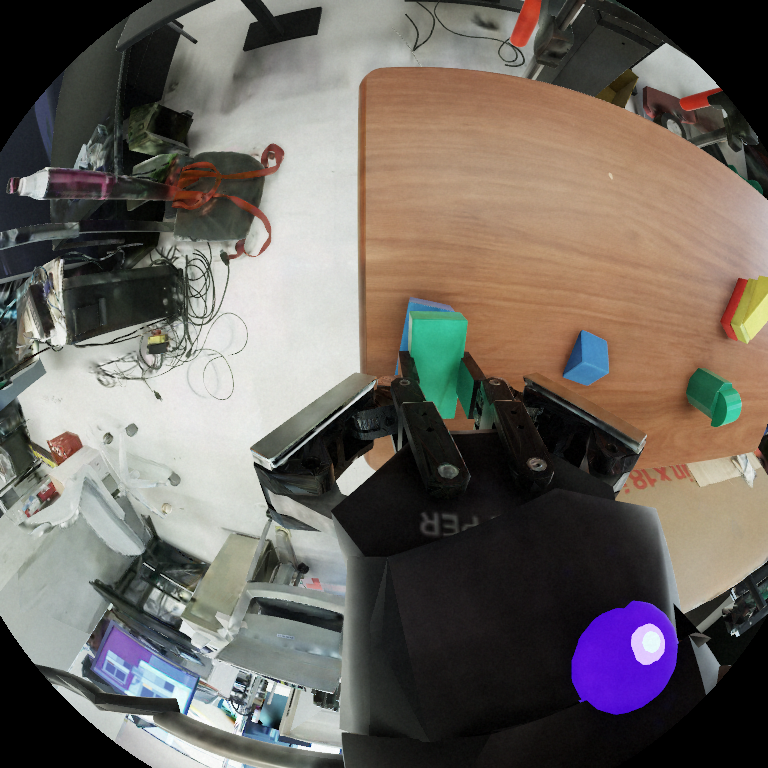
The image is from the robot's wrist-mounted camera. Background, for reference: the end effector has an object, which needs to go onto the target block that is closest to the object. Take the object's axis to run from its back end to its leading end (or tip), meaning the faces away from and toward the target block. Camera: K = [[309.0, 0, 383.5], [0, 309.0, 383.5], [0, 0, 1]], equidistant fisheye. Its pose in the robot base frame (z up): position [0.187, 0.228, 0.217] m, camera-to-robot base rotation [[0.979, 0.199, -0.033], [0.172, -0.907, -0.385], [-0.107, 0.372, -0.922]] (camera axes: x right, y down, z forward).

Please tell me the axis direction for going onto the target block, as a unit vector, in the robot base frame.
[0.00, 0.00, -1.00]
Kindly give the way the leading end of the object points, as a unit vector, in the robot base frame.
[-0.15, 0.12, -0.98]
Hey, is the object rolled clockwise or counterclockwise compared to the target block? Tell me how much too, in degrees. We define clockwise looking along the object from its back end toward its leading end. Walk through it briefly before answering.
Across its leading end, its midline runs from [407, 361] to [455, 361]
Matched to the target block, that would run from [407, 358] to [454, 365]
So it's rolled about 9° counterclockwise
Final answer: 9 degrees counterclockwise
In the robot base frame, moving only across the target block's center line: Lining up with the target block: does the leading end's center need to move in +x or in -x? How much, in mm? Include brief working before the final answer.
Move right ≈ -4.9 mm, along [0.96, 0.29, 0.00]
Move away from the camera ≈ -0.5 mm, along [0.29, -0.96, 0.00]
x: -4.9 × 0.96 + -0.5 × 0.29 = -4.8 mm
Final answer: 4.8 mm -x
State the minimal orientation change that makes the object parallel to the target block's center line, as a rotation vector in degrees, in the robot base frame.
[-7, -9, 0]
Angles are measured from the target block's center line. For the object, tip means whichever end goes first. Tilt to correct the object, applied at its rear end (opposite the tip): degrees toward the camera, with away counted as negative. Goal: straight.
9°
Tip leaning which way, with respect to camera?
Toward the camera.
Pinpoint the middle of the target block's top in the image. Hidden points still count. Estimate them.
[422, 352]
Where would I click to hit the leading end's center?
[431, 361]
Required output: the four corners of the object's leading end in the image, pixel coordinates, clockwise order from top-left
[409, 310], [460, 311], [449, 404], [404, 405]
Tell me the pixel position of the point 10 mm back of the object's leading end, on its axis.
[434, 369]
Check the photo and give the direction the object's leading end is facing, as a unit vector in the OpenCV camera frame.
[-0.03, -0.51, 0.86]
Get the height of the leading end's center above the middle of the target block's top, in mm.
18.9
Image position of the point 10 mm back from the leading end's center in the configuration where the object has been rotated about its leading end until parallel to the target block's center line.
[432, 367]
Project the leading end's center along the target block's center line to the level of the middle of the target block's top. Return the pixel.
[430, 352]
